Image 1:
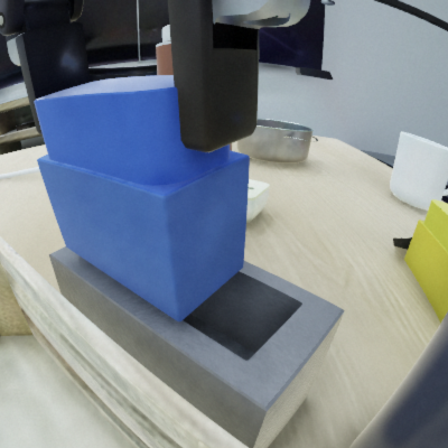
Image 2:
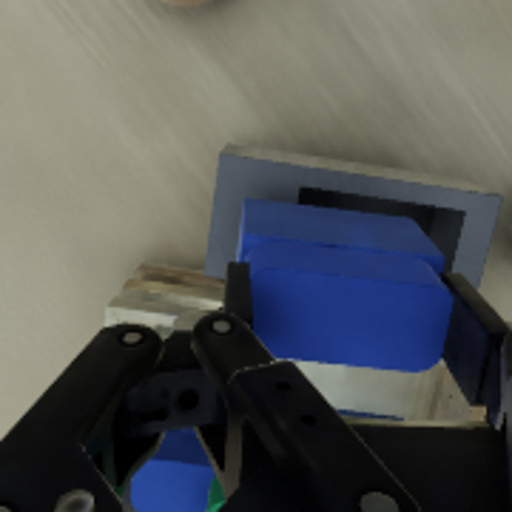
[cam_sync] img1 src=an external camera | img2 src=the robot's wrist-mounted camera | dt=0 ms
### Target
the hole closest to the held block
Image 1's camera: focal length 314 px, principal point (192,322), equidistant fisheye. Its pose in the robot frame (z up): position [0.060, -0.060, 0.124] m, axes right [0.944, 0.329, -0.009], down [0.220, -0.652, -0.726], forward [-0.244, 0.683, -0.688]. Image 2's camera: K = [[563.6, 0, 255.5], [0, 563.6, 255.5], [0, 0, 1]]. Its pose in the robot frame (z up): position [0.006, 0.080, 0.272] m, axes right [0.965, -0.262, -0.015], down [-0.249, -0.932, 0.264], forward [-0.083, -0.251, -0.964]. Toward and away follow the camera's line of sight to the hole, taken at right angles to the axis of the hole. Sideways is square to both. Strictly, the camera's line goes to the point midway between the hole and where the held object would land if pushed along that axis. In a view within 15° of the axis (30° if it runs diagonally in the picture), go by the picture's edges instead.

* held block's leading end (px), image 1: (144,253)
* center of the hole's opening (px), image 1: (197,284)
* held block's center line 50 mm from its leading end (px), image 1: (120,111)
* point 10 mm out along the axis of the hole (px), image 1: (197,258)
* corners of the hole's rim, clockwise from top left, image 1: (104,269), (166,237), (303,303), (247,361)
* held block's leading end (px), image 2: (321,247)
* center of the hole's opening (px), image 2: (375,239)
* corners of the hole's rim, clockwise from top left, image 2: (300,185), (466,210), (446,290), (286,266)
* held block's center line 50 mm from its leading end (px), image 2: (342,309)
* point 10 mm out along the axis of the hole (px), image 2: (380,245)
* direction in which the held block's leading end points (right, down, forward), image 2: [-0.01, -0.38, 0.93]
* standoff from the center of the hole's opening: 6.1 mm
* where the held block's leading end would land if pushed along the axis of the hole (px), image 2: (320,243)
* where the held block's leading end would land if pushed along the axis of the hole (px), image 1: (146,267)
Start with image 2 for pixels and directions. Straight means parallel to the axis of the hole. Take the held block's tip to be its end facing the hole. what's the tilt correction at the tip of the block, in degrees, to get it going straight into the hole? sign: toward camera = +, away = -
-6.6°
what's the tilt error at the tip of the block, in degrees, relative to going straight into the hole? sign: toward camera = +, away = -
+6.6°
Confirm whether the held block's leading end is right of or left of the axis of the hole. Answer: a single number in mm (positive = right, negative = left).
-18.7
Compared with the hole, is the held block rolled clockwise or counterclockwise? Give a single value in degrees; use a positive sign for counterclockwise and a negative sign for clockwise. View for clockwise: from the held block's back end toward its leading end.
+1.0
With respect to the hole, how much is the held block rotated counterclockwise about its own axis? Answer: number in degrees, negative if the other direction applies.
+1.0
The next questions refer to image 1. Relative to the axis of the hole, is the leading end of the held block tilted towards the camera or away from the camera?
away
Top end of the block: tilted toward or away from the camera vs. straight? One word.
toward
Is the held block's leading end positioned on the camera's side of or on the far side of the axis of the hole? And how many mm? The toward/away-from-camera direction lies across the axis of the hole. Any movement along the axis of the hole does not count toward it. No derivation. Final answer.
far side, 12.0 mm
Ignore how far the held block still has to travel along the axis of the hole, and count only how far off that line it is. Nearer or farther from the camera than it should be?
farther
